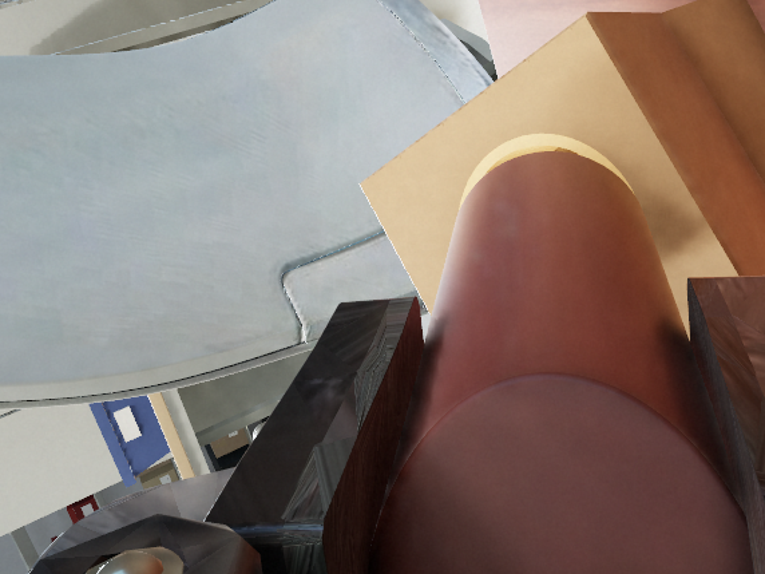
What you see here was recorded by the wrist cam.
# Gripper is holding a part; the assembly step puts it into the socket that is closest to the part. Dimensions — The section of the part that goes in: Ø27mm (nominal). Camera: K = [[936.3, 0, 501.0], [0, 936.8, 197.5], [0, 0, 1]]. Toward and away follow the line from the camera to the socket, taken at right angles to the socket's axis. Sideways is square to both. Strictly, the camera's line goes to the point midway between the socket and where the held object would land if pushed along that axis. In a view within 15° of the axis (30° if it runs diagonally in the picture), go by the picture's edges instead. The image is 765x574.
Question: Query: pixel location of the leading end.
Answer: (550, 245)
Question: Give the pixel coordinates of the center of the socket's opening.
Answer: (547, 239)
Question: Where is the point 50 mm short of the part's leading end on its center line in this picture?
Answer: (559, 440)
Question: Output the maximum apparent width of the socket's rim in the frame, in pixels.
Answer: 190 px
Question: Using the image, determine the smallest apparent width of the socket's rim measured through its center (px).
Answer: 164 px
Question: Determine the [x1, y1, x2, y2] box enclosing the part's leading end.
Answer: [452, 150, 649, 335]
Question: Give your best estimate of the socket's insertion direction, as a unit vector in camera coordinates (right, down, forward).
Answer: [0.50, -0.16, 0.85]
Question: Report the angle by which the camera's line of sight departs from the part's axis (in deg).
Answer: 20°
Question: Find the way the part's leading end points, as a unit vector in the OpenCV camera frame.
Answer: [0.03, -0.29, 0.96]
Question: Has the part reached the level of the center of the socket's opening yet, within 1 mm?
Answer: No
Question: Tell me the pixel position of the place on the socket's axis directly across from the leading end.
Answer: (508, 257)
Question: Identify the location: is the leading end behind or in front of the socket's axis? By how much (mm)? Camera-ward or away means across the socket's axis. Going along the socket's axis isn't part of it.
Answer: In front, 7 mm
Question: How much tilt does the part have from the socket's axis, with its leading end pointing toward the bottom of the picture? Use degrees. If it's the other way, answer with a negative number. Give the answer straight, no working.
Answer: -18
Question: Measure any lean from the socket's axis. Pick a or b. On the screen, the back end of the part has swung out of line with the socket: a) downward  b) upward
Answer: a
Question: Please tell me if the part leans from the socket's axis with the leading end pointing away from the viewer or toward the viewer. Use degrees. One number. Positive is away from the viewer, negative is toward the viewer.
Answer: 22
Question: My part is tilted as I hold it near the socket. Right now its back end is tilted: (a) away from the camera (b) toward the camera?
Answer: b
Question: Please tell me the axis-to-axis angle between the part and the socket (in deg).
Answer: 28°
